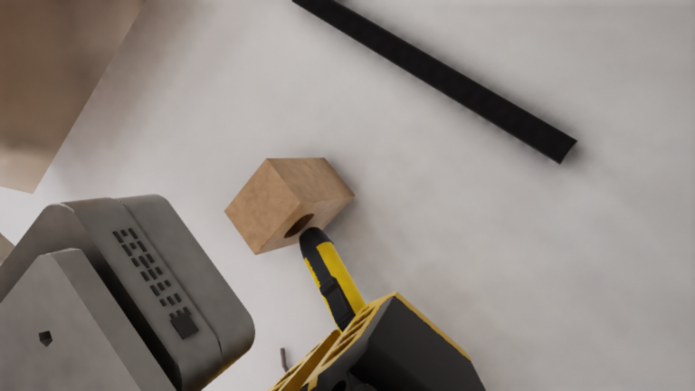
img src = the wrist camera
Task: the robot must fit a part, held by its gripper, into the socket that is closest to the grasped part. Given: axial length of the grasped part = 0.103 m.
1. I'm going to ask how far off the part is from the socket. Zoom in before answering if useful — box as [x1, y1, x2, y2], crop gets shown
[240, 180, 380, 320]
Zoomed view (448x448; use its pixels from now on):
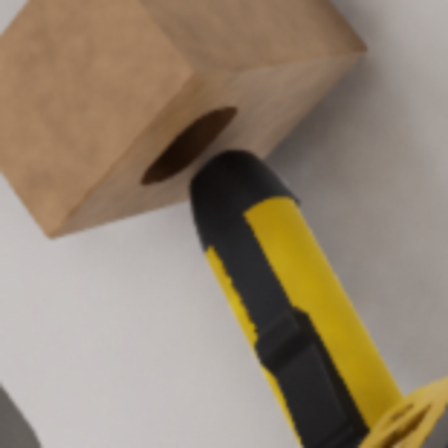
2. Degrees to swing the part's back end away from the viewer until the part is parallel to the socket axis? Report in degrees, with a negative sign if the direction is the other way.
10
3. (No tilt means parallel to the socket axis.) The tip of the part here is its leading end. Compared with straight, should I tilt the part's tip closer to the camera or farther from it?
Closer to the camera.
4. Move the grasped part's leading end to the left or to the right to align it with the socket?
Left
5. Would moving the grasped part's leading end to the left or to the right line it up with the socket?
Left
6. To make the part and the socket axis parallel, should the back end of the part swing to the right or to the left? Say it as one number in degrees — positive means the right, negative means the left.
8
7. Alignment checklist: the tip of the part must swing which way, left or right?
left
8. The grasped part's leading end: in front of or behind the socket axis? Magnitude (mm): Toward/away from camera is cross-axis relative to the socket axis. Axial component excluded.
Behind, 9.8 mm
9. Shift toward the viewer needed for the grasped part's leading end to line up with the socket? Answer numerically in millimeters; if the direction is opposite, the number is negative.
9.8
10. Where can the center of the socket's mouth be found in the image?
x=188, y=146
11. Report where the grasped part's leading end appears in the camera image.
x=219, y=167
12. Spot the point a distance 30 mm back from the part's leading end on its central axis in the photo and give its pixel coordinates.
x=319, y=354
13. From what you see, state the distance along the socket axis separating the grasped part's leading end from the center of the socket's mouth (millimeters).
2.2 mm
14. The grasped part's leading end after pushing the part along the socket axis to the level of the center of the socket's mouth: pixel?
x=210, y=155
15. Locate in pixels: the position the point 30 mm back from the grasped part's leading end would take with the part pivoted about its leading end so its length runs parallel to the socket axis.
x=352, y=342
